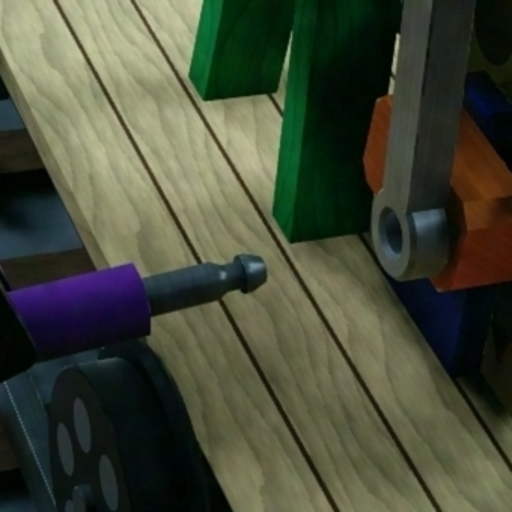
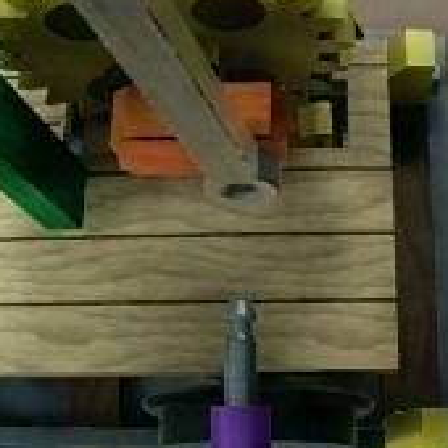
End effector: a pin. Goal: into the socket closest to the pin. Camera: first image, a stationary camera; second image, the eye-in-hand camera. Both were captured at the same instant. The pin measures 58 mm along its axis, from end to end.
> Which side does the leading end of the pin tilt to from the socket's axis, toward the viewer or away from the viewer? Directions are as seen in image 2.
toward
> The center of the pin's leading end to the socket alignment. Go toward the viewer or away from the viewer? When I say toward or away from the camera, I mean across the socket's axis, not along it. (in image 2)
toward
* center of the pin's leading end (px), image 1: (262, 269)
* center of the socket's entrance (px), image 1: (390, 233)
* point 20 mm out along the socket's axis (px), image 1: (270, 253)
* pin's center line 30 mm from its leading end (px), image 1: (72, 315)
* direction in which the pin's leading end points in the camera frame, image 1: [0.93, -0.24, 0.27]
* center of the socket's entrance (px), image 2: (241, 191)
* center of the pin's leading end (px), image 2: (240, 301)
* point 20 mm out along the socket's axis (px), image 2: (240, 293)
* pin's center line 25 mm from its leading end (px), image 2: (241, 435)
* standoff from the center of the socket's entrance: 20.9 mm
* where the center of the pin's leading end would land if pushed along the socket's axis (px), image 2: (242, 197)
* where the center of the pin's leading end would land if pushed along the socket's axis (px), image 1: (386, 248)
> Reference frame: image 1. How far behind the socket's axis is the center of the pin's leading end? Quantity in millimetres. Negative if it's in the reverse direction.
+2.2
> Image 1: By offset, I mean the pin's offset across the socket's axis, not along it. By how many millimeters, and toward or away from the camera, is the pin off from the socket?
2.2 mm away from the camera.
